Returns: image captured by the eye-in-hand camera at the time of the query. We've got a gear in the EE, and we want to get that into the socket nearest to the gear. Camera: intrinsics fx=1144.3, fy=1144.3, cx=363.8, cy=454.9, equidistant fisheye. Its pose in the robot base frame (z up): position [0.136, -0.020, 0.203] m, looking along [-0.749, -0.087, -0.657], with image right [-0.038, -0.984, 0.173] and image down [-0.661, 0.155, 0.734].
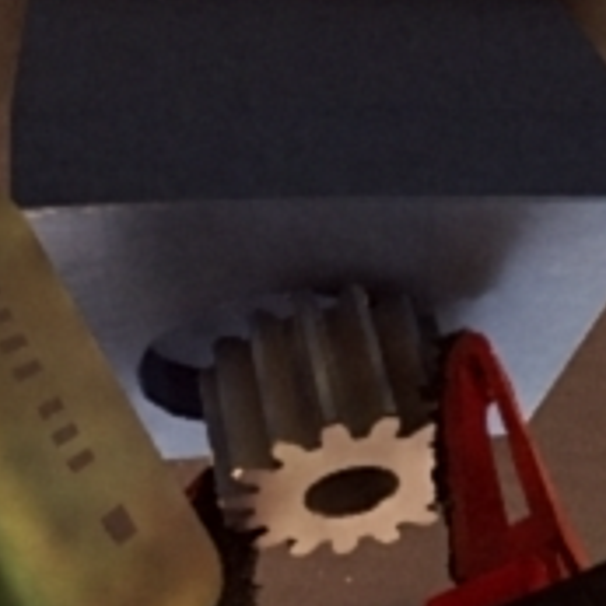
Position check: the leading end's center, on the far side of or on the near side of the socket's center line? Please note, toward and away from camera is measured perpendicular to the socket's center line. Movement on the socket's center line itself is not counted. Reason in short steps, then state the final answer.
Leading end at (322, 365), socket at (263, 364)
Gap along the axis ≈ 3.9 mm
Pushed straight in, it lands at (318, 346)
Its miss has a component of 8.8 px to the near side
Scale that way ≈ 2.88 px/mm
Offset = 8.8 / 2.88 = 3.1 mm
So: near side
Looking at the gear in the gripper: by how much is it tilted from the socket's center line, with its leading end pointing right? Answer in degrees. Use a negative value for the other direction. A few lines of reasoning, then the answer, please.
Leading end at (322, 365)
20 mm back along its center line: (345, 464)
If it were straight, that would be at (342, 471)
The difference has a component of 3.8 px right
At about 6.19 px/mm, that's 3.8 / 6.19 = 0.6 mm
Its tail end leans asin(0.6 / 20) = 2° that way, so its leading end points left
So: -2
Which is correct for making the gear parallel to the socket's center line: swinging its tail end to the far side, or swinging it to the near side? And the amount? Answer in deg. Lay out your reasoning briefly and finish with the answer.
Leading end at (322, 365)
20 mm back along its center line: (345, 464)
If it were straight, that would be at (342, 471)
The difference has a component of 5.5 px to the near side
At about 2.51 px/mm, that's 5.5 / 2.51 = 2.2 mm
Its tail end leans asin(2.2 / 20) = 6° that way, so its leading end points to the far side
So: 6° to the far side
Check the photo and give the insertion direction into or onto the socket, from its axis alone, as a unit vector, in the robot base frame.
[0.29, 0.00, -0.96]
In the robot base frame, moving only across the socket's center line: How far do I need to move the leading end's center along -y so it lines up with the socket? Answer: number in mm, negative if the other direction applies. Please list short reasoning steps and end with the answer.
Move right ≈ -10.0 mm, along [0.04, -1.00, 0.01]
Move to the far side ≈ 3.1 mm, along [-0.96, -0.04, -0.29]
y: -10.0 × -1.0 + 3.1 × -0.04 = 9.9 mm
So: -9.9
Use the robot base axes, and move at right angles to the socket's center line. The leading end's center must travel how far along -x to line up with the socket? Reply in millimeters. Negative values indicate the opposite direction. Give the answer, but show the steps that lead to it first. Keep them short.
Move right ≈ -10.0 mm, along [0.04, -1.00, 0.01]
Move to the far side ≈ 3.1 mm, along [-0.96, -0.04, -0.29]
x: -10.0 × 0.04 + 3.1 × -0.96 = -3.4 mm
So: 3.4
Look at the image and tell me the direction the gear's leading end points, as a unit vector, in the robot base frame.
[0.18, 0.03, -0.98]
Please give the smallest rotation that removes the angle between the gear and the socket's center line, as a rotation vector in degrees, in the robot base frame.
[-1, -6, 0]
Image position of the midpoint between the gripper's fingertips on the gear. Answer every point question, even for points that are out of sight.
(353, 447)
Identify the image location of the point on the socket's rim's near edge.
(248, 296)
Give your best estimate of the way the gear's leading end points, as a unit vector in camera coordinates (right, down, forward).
[-0.20, -0.84, 0.51]
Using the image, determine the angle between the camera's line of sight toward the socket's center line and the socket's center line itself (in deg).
60
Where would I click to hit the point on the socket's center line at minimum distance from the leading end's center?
(266, 384)
